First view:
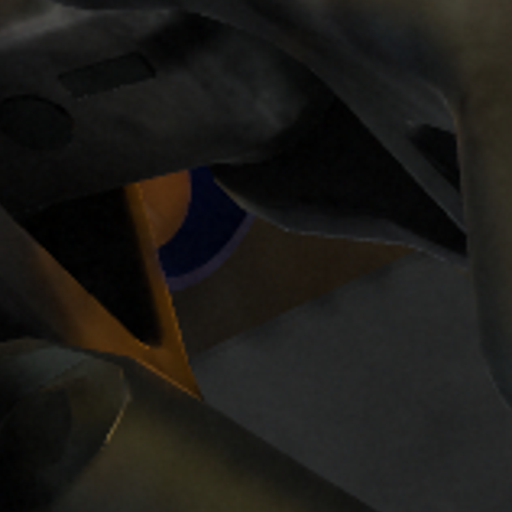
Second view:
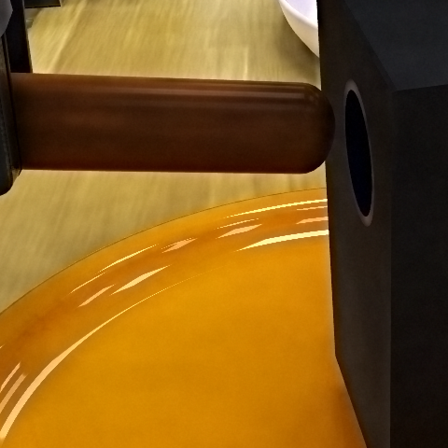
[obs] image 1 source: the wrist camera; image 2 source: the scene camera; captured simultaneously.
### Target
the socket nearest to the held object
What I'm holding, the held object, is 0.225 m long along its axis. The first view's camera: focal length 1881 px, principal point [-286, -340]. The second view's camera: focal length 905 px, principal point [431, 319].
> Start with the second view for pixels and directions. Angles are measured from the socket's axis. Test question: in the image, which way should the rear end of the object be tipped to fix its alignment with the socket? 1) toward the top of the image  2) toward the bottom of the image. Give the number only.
2
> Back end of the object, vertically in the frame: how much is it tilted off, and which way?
10°, up
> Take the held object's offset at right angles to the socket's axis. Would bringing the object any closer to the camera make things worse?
Yes
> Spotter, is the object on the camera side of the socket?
Yes
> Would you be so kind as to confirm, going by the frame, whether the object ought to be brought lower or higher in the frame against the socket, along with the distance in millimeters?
Lower, 4.0 mm
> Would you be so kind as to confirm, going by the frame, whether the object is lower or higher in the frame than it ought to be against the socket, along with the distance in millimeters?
Higher, 4.0 mm
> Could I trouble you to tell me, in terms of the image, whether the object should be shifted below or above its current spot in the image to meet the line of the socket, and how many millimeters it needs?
Below, 4.0 mm
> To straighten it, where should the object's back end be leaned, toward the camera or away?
It should be leaned toward the camera.
